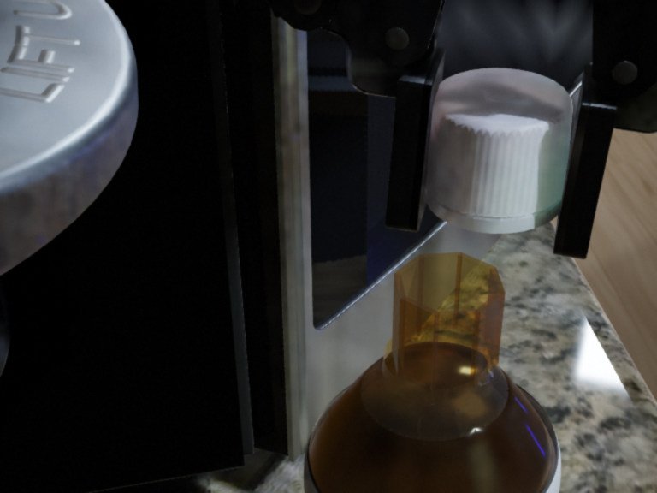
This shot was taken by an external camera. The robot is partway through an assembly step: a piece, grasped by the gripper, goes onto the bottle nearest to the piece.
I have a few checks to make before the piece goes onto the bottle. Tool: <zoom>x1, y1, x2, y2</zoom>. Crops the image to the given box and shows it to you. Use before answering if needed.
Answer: <zoom>297, 0, 657, 360</zoom>
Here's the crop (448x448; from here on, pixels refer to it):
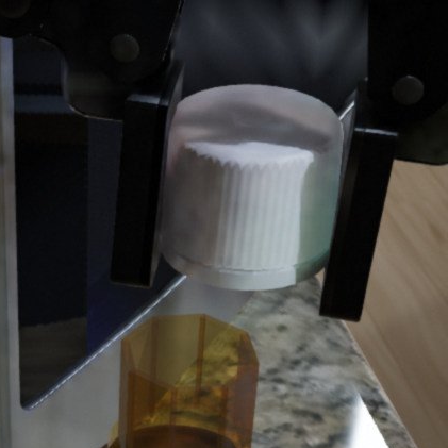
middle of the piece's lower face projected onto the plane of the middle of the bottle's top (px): x=237, y=344
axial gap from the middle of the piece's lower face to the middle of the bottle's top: 21.4 mm
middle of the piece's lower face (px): x=245, y=245
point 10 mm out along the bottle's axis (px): x=191, y=305
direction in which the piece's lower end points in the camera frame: [0.03, 0.84, 0.54]
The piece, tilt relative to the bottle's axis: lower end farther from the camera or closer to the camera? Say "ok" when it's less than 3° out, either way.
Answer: ok
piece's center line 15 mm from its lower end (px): x=249, y=169
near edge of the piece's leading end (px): x=243, y=291
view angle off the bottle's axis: 55°
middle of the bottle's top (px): x=189, y=350
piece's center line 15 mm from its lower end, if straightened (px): x=251, y=170
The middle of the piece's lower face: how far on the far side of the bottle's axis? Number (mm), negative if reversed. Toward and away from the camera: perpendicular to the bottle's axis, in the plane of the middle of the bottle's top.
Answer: +3.2
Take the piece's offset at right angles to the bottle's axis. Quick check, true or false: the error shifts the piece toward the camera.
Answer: False
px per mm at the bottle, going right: 5.5
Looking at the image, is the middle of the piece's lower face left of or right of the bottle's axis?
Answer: right
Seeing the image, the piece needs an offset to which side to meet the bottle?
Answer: The left
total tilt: 1°
